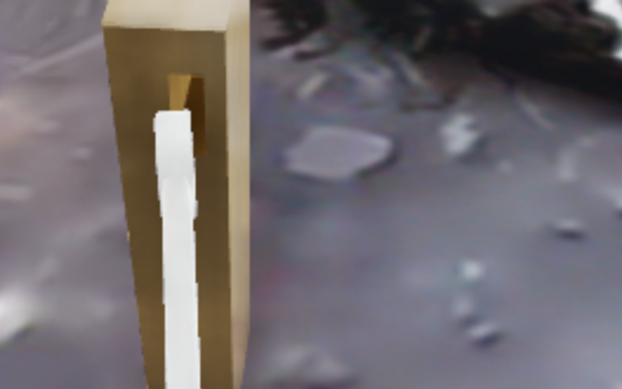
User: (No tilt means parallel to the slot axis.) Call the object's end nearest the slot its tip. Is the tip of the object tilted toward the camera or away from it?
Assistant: away
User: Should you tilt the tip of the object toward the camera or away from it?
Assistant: toward
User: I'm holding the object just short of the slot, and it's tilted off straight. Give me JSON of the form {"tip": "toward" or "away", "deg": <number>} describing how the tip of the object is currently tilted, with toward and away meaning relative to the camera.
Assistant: {"tip": "away", "deg": 2}
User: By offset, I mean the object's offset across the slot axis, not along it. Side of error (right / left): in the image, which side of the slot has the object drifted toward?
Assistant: Left
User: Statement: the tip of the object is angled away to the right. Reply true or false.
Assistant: false
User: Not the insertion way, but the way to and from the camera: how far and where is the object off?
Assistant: 6 mm too close to the camera
